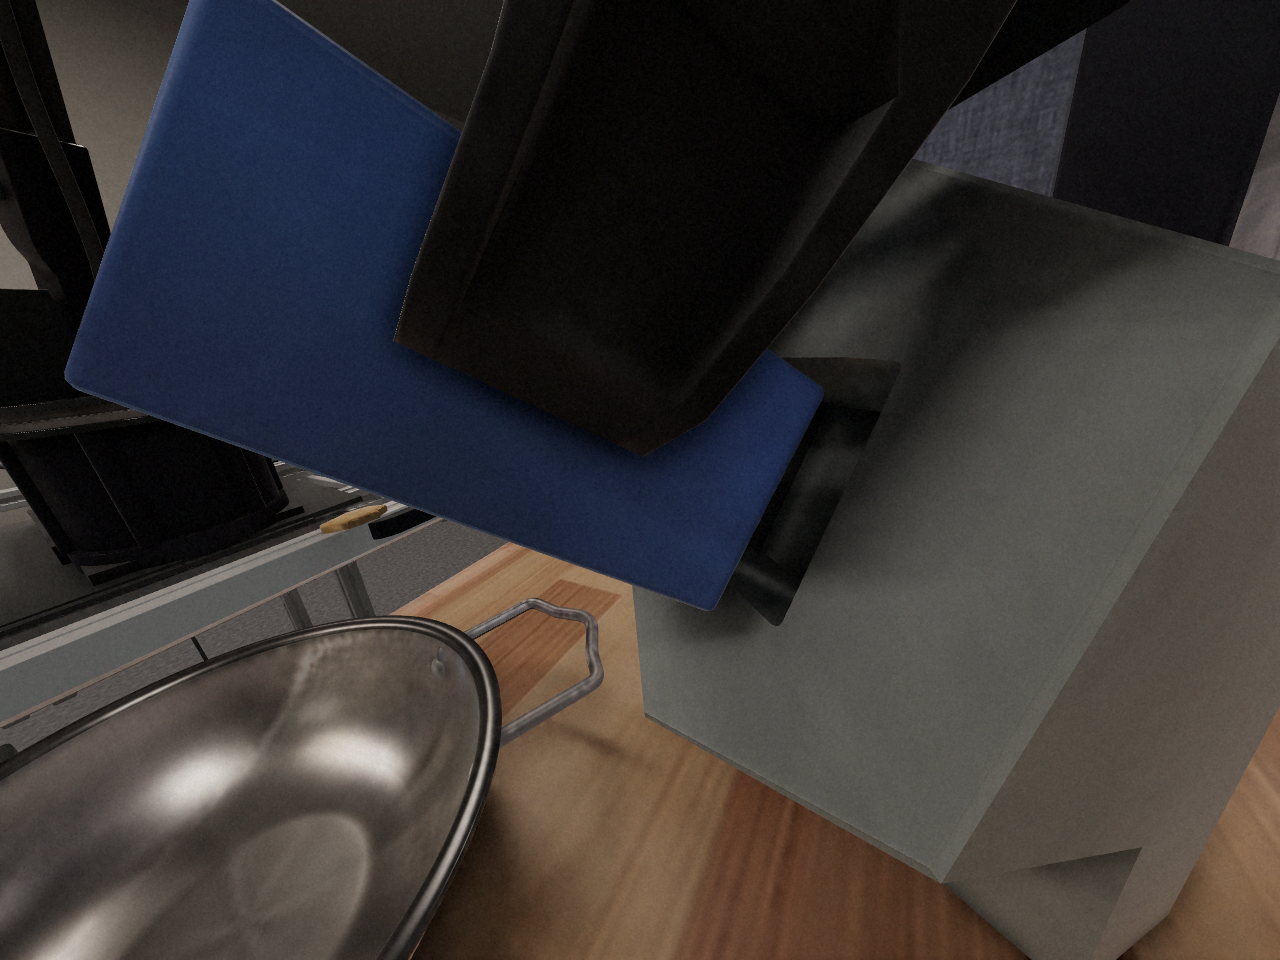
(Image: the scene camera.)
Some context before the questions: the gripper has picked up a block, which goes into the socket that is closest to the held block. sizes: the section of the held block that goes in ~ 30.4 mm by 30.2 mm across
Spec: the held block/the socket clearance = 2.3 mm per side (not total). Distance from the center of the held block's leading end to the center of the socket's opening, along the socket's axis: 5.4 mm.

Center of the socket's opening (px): (754, 464)
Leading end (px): (715, 477)
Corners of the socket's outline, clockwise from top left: (739, 355), (909, 358), (777, 630), (667, 524)
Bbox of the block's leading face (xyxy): [641, 385, 837, 617]
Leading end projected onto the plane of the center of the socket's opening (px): (743, 487)
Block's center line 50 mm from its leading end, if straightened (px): (326, 337)
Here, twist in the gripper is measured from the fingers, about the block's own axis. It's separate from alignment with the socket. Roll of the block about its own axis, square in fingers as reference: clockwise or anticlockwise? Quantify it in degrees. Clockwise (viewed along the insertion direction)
Anticlockwise, 0.9°
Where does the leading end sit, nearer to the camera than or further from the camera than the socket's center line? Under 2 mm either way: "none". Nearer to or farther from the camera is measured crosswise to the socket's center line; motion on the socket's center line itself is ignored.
none
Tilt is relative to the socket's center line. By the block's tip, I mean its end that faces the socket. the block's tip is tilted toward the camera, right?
yes
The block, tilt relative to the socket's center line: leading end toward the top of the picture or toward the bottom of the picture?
Down
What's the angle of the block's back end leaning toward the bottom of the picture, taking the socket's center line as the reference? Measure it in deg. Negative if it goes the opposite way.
-6.1
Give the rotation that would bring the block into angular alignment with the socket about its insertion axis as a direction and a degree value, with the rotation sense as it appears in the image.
clockwise 1.9 deg
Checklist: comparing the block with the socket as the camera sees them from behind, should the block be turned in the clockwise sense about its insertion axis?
Yes
